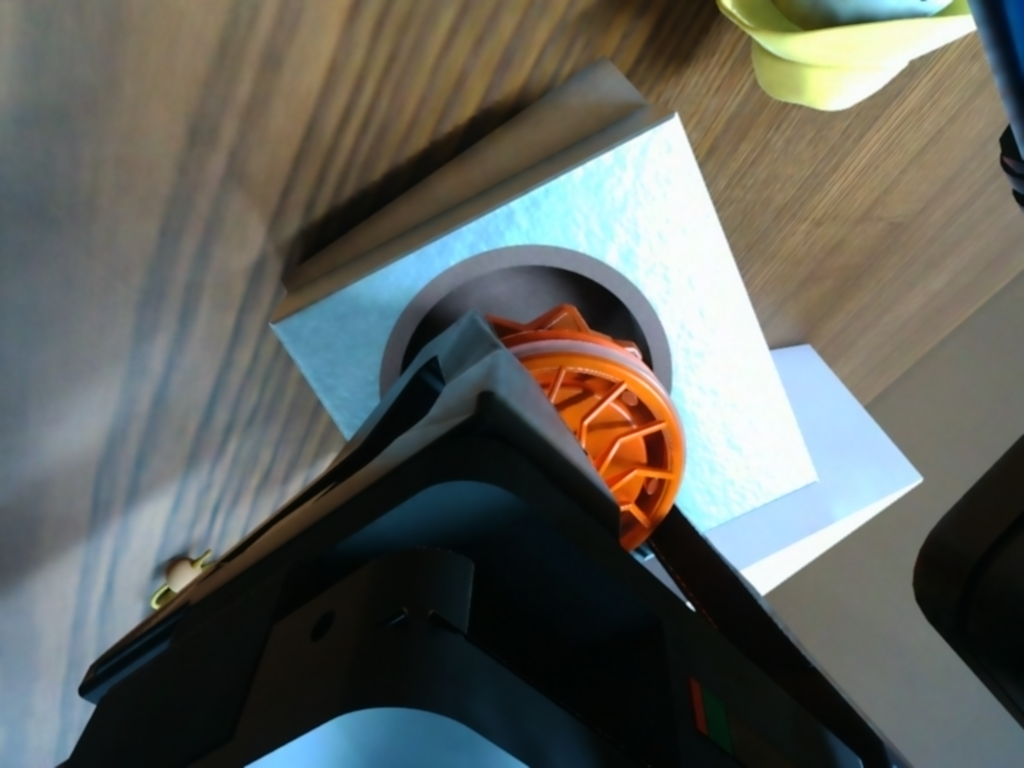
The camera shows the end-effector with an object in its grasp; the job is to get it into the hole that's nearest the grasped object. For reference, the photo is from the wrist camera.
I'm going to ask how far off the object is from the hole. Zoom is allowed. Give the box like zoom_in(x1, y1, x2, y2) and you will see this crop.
zoom_in(340, 190, 770, 620)
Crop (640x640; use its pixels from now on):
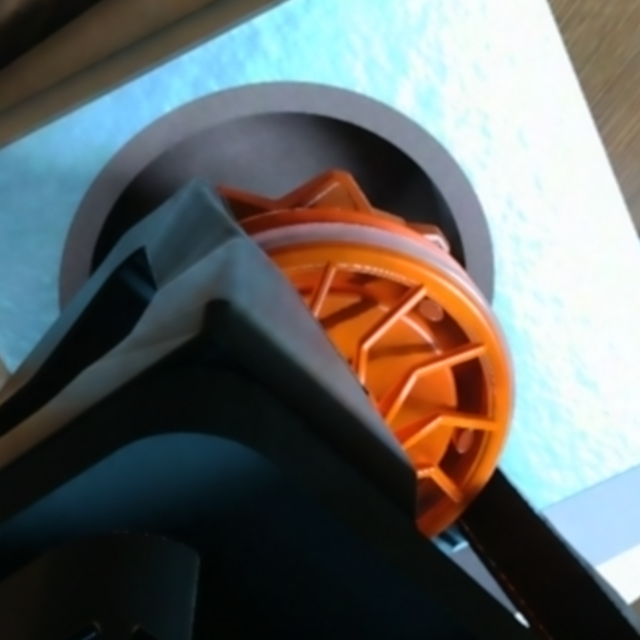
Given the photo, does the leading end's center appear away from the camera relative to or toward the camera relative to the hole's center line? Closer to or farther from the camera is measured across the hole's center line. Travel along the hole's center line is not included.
Away
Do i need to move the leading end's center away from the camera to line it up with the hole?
No
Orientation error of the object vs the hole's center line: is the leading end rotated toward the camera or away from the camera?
Toward
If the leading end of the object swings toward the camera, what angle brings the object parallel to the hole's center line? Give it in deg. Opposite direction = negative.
-4
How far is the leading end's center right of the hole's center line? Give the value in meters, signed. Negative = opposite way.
0.0002
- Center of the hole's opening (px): [279, 297]
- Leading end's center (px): [290, 334]
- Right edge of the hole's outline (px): [464, 251]
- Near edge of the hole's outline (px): [234, 117]
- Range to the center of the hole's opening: 17.4 cm
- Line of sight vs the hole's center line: 24 deg
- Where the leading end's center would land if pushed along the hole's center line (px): [284, 313]
